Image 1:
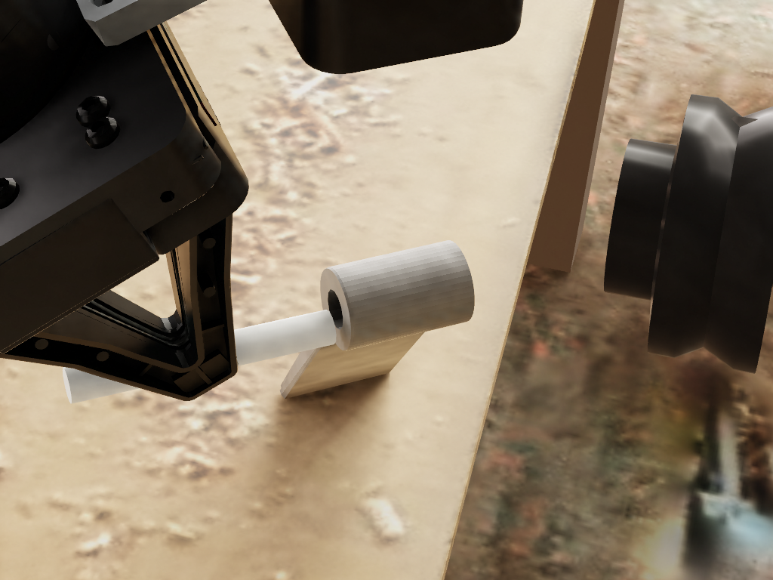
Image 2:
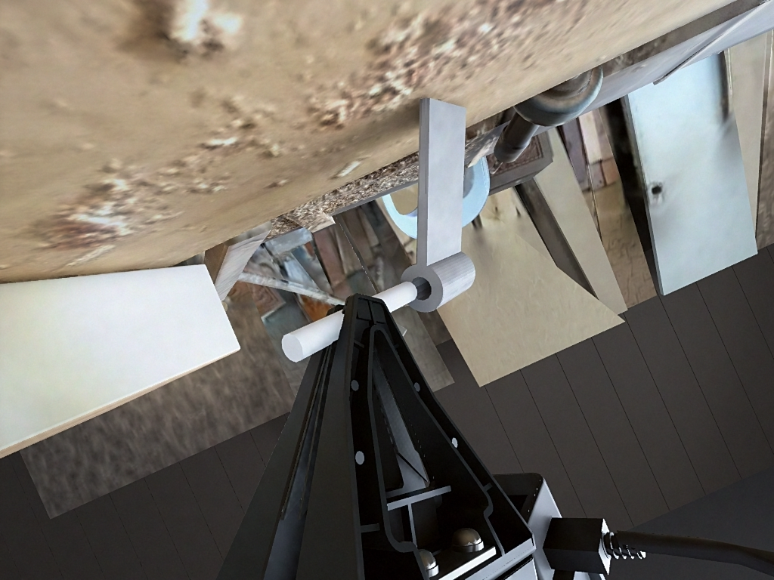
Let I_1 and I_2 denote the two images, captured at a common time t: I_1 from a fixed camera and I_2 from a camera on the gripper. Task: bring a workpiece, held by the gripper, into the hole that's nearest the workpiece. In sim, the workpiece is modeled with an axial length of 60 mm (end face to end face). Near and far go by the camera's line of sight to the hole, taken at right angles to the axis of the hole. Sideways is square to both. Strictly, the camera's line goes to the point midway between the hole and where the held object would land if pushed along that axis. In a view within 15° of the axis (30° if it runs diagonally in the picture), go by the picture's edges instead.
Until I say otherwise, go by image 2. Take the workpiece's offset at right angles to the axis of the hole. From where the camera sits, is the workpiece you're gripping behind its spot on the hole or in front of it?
Behind
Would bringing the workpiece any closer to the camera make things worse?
No
